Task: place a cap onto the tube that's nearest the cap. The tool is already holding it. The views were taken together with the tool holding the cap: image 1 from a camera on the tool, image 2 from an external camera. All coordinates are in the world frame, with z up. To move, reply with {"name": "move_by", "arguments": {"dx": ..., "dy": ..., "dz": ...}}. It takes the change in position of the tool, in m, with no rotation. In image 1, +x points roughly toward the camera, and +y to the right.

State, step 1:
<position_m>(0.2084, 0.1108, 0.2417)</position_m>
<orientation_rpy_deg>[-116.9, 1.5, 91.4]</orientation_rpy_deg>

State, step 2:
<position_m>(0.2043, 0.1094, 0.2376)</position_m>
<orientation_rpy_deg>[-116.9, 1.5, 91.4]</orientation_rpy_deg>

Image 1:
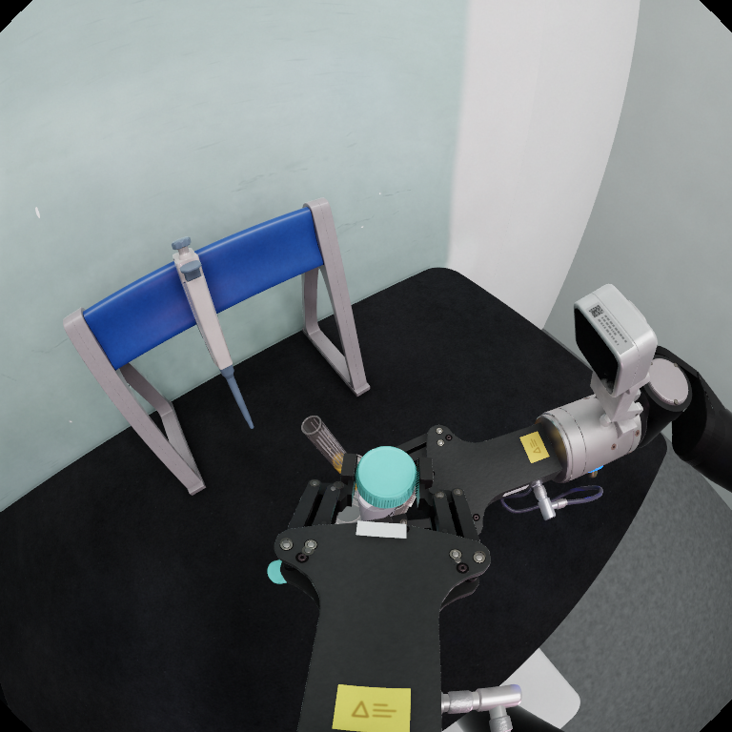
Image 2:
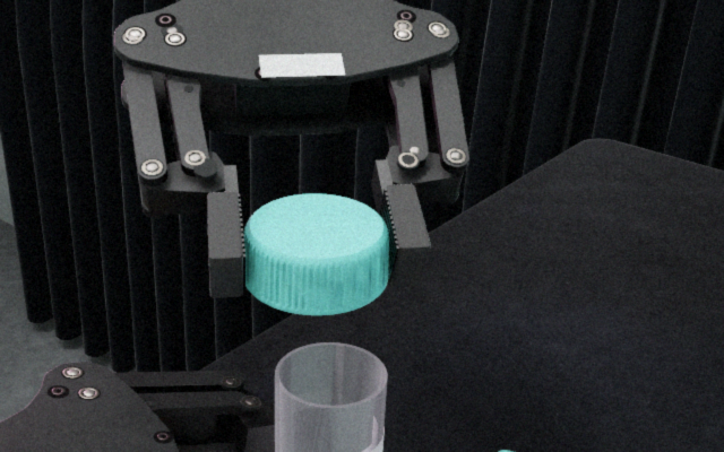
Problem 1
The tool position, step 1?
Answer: (0.2084, 0.1108, 0.2417)

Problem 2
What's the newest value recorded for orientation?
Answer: [-116.9, 1.5, 91.4]

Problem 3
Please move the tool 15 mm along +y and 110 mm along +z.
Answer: {"name": "move_by", "arguments": {"dx": 0.0000, "dy": 0.0150, "dz": 0.1100}}
